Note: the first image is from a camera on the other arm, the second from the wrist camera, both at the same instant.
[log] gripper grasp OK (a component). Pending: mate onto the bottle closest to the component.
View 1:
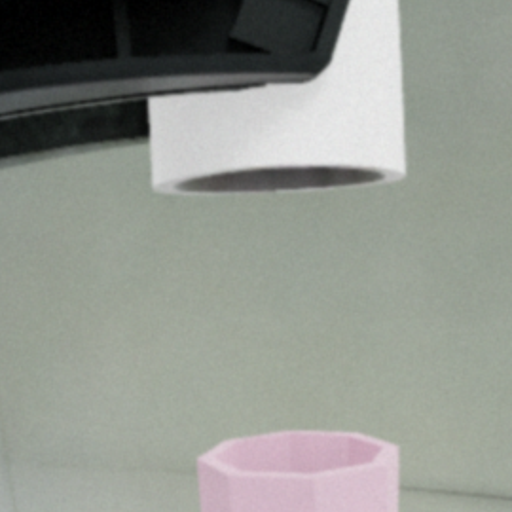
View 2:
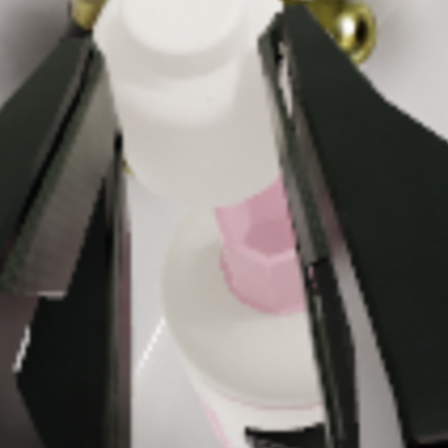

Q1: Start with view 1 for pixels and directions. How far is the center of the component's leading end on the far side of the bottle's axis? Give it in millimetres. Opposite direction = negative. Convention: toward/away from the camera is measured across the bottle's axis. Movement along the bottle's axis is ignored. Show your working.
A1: View 1: bottom at [278, 180], bottle at [297, 451]
View 2: bottom at [209, 126], bottle at [273, 209]
Let g be the gap along the axis, d the offset away from view 1's camera, and s the offset to the right in view 1
s ≈ -0.8 mm
In view 1 it looks 26.1 mm out along the axis: 0.97 g + 0.23 d = 26.1
In view 2 it looks -6.4 mm across the axis (right is positive): -0.94 d + 0.34 s = -6.4
Solving: g = 25.4 mm, d = 6.5 mm
Final answer: 6.5
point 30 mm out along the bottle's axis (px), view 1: [285, 120]
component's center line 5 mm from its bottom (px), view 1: [276, 130]
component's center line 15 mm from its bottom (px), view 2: [196, 66]
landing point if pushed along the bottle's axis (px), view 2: [229, 207]
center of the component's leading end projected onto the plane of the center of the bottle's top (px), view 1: [288, 436]
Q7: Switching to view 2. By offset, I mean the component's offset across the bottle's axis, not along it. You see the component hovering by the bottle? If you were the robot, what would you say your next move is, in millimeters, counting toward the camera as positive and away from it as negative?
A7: +1.8 mm
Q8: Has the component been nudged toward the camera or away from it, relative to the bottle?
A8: Away from it
